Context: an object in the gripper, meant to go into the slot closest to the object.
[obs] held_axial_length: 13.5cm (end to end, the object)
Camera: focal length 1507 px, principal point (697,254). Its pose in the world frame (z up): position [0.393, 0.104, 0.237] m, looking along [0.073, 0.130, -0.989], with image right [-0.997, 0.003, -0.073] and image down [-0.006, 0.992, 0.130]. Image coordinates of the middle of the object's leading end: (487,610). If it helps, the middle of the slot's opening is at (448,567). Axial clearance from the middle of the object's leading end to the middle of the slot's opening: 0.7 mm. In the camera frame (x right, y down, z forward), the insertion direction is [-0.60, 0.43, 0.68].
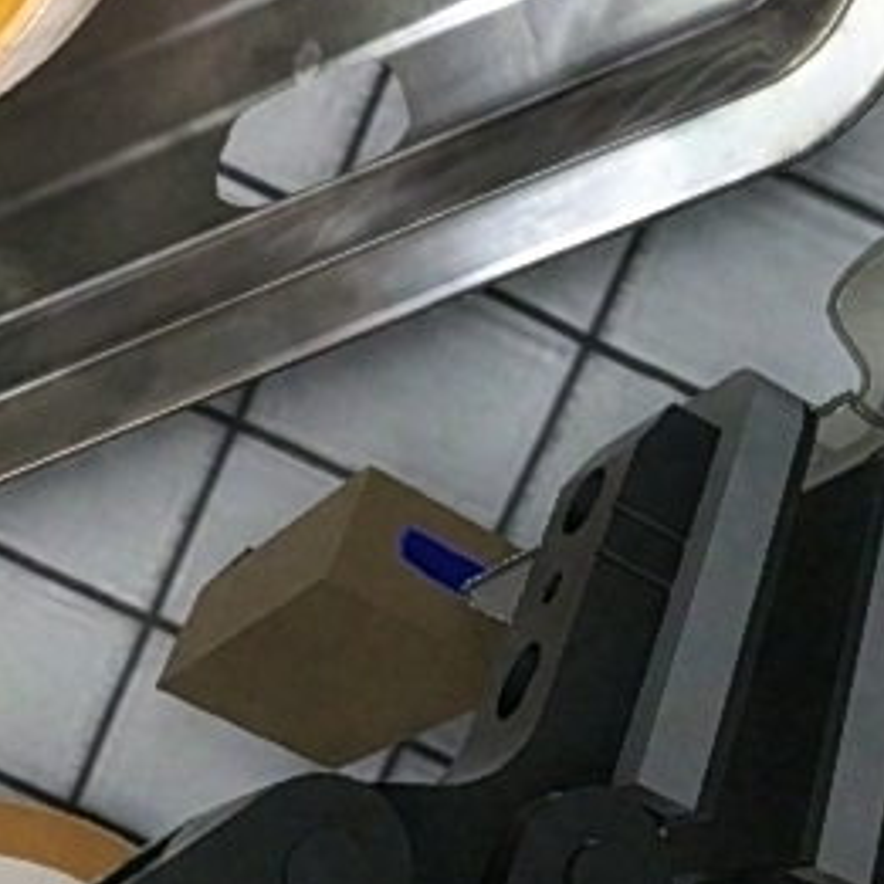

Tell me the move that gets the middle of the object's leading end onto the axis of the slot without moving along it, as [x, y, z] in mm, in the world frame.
[4.6, -5.8, 0.0]
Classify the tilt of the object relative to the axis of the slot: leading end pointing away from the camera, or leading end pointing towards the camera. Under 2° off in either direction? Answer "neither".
Away
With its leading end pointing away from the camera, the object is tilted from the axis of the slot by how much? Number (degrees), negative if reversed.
9
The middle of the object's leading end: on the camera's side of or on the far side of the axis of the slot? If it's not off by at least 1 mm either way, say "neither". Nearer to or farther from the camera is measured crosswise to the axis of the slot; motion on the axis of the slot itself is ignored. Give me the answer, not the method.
Far side
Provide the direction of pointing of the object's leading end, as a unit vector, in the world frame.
[0.54, 0.48, -0.69]
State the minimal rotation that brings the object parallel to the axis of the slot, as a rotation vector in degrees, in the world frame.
[4, -8, -2]
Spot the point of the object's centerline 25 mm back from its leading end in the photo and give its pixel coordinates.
(570,567)
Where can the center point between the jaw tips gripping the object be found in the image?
(769,517)
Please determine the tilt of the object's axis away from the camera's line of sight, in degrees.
25
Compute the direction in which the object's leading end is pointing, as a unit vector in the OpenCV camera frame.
[-0.49, 0.38, 0.78]
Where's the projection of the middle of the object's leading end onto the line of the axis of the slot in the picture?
(450,566)
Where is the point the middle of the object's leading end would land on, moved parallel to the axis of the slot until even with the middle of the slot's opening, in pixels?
(484,612)
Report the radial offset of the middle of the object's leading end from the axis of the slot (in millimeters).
7.4
